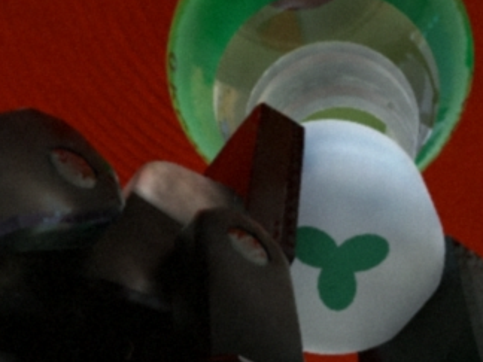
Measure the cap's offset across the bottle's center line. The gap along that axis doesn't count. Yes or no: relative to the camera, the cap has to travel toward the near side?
No

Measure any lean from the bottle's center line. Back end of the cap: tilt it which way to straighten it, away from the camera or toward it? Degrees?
Away from the camera, 2°

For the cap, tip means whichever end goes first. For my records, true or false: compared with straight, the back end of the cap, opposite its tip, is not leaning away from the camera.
True

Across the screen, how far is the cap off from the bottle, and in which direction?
3.5 mm to the left

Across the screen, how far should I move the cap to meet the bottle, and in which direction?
3.5 mm to the right

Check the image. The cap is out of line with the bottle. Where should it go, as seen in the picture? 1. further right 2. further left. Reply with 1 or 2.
1
